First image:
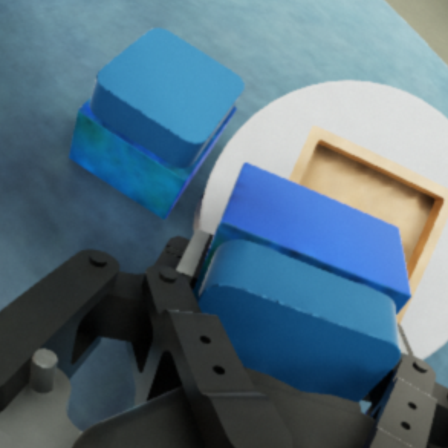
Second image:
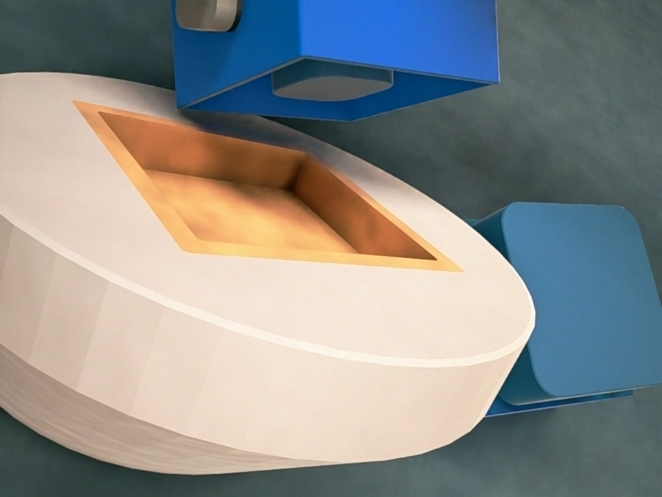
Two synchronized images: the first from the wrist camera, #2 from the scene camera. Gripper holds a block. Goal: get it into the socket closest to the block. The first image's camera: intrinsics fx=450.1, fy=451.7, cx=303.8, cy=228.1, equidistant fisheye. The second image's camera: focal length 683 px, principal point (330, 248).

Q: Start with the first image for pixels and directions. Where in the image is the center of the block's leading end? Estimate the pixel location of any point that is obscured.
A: (290, 257)
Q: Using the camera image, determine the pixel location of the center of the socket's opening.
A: (355, 234)
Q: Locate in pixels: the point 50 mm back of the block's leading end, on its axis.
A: (277, 357)
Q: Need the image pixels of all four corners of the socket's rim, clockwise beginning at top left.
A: (318, 138), (445, 198), (388, 325), (260, 271)
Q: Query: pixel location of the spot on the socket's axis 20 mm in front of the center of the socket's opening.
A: (362, 238)
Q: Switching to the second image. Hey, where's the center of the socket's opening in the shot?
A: (266, 184)
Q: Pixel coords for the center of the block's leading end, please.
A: (332, 96)
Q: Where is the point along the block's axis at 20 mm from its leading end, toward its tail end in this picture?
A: (329, 21)
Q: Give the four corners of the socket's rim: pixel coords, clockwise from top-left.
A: (96, 110), (305, 152), (439, 260), (198, 240)
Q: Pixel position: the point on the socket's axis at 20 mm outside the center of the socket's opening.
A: (295, 106)
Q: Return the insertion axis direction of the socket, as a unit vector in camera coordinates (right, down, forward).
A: [-0.36, 0.86, 0.35]
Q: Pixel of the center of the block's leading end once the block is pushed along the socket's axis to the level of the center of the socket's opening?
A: (305, 167)
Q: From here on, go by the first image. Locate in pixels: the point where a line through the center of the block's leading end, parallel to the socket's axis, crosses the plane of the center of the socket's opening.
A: (290, 251)
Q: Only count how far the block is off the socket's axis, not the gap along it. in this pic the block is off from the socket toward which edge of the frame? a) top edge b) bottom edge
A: b
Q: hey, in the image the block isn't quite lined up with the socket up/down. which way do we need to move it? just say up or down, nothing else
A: up
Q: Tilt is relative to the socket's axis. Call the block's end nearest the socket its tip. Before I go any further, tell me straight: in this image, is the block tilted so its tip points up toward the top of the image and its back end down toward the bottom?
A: Yes
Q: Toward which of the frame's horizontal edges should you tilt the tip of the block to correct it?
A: Toward the bottom edge
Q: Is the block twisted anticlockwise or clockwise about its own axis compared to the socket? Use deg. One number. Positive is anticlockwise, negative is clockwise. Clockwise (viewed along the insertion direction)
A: -1
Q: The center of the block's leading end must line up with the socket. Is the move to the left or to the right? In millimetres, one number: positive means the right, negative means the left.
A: 28.6
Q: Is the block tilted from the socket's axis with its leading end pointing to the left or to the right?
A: right
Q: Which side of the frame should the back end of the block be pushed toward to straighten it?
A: Right
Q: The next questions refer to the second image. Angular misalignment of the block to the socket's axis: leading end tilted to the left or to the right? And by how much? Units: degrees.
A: right, 24 deg
